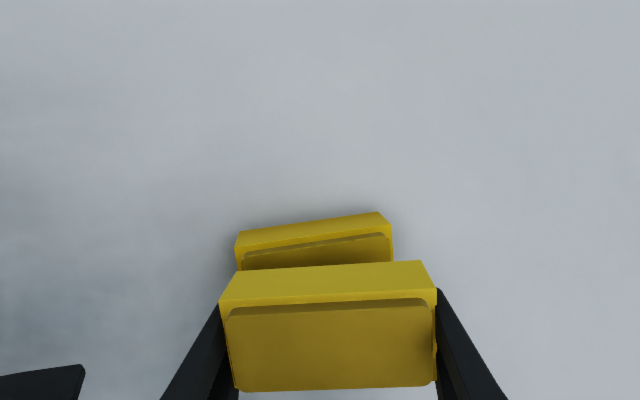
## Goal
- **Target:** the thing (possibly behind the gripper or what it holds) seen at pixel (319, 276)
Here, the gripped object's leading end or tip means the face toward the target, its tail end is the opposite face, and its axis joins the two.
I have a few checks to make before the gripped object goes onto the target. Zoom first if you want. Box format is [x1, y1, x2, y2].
[120, 60, 460, 400]
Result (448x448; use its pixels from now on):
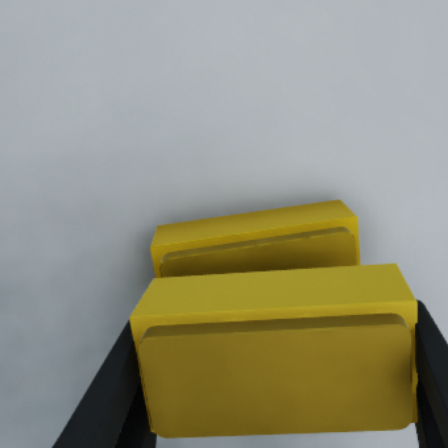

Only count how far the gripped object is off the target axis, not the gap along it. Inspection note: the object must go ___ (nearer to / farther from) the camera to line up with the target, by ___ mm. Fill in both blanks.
Nearer to, 3.5 mm

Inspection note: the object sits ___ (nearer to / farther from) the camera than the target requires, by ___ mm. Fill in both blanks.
Farther from, 3.5 mm

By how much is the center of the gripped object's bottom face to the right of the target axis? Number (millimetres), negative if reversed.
1.2

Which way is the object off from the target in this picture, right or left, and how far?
Right, 1.2 mm

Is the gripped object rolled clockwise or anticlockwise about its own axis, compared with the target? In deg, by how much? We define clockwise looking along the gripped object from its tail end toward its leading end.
clockwise, 1.0°

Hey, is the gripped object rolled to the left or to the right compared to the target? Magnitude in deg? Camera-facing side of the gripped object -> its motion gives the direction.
right, 1.0°

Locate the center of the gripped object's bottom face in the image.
(277, 324)

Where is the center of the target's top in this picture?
(263, 285)

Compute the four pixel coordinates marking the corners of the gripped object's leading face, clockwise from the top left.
(152, 277), (397, 262), (399, 369), (170, 379)

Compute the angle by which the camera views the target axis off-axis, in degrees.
27.7°

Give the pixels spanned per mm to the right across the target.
3.3

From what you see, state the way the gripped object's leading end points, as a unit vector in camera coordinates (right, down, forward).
[0.05, -0.26, 0.96]

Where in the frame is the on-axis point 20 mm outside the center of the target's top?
(272, 321)

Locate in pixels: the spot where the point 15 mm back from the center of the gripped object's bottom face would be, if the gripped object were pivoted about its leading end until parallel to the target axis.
(286, 358)

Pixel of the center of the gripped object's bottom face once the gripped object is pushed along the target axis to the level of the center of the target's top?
(269, 295)

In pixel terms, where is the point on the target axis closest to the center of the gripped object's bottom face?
(270, 314)

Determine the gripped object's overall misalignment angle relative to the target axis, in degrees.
9.7°
